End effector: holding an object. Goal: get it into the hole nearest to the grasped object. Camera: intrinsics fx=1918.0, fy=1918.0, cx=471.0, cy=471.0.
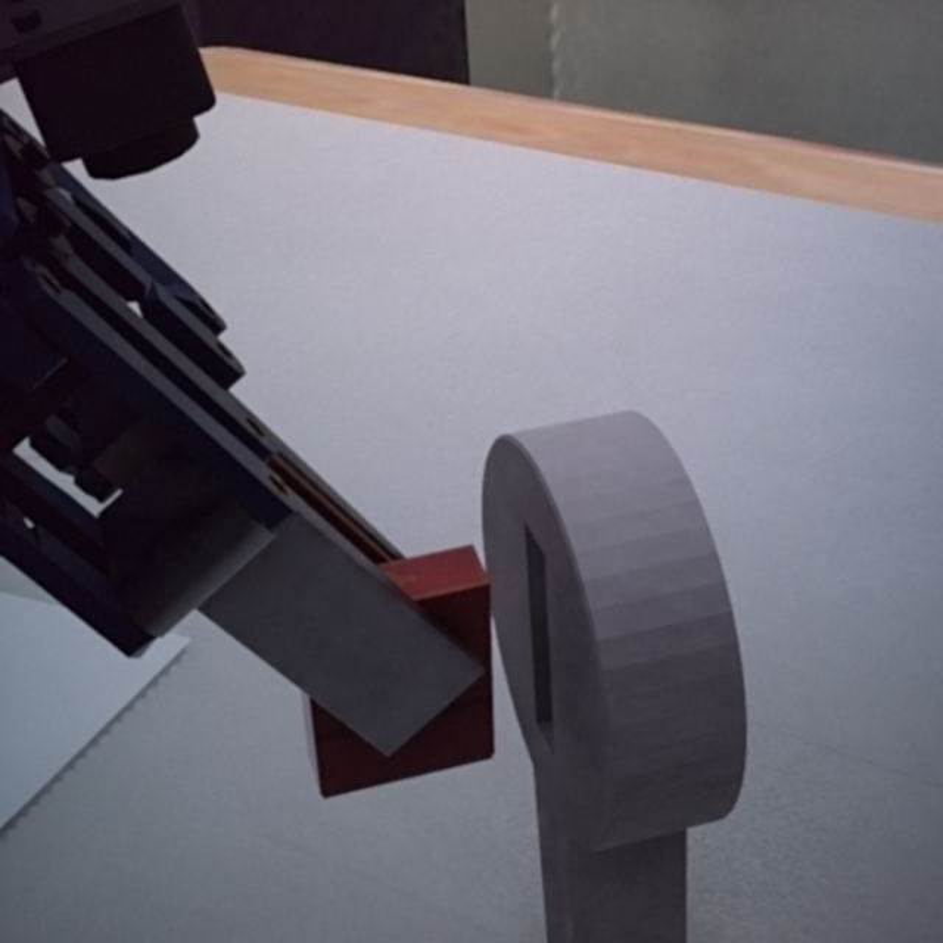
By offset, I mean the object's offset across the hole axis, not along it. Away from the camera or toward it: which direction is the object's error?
Toward the camera.
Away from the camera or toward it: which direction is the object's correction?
Away from the camera.
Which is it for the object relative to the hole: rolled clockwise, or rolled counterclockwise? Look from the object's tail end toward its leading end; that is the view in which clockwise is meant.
Clockwise
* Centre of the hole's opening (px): (540, 642)
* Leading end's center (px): (484, 654)
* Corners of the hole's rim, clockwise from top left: (524, 521), (544, 554), (555, 758), (536, 722)
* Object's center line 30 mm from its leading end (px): (315, 693)
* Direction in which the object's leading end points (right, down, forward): [0.96, -0.20, 0.20]
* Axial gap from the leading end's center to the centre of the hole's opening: 13 mm
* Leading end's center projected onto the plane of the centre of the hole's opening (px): (554, 639)
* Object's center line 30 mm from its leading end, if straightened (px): (314, 691)
